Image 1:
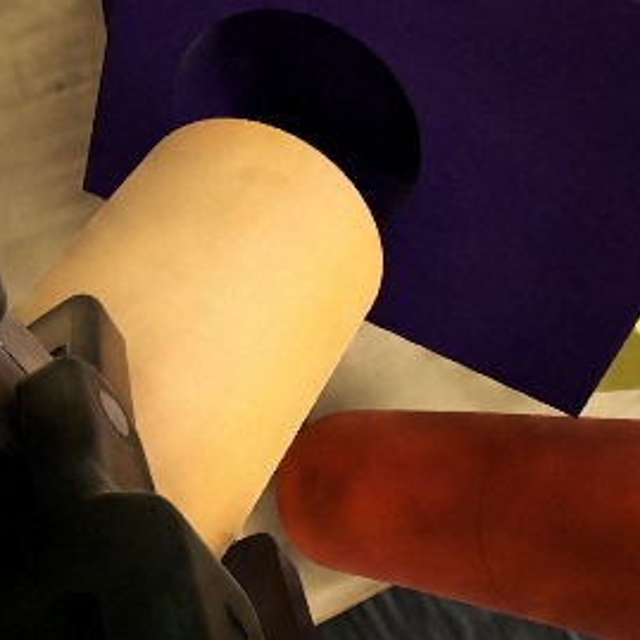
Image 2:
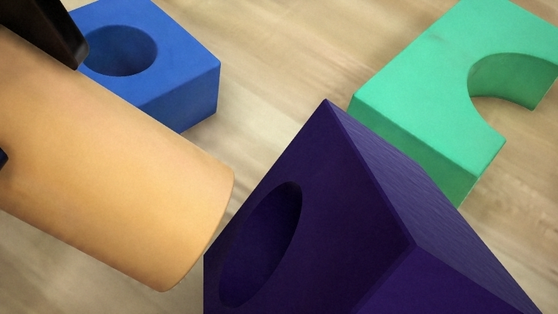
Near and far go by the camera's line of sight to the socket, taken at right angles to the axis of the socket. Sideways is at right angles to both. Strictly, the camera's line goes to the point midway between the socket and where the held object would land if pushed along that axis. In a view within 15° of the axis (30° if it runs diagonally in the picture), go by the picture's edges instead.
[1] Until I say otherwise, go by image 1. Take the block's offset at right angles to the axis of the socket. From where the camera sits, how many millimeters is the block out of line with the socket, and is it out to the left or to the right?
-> 4 mm, to the right

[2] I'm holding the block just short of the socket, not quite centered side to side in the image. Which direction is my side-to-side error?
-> Rightward.

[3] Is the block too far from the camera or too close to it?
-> Too far from the camera, by 3 mm.
